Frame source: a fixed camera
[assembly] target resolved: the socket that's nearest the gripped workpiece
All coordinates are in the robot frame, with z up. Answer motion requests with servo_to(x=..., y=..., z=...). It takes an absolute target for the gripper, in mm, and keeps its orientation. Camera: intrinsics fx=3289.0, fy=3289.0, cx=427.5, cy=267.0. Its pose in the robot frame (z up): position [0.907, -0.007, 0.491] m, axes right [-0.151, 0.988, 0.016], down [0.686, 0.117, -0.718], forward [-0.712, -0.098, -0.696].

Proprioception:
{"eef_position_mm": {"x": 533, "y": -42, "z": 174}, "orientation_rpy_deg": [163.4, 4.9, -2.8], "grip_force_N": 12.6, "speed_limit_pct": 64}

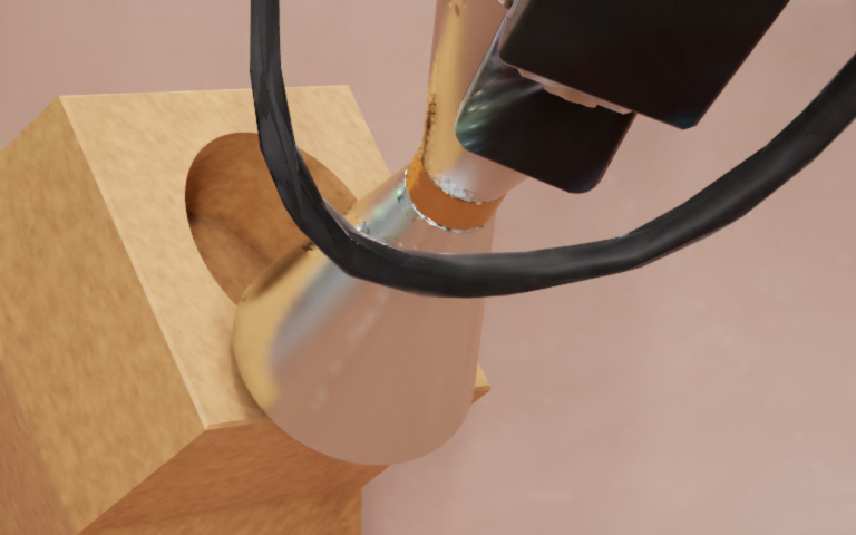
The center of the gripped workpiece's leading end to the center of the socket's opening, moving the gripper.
servo_to(x=508, y=-58, z=175)
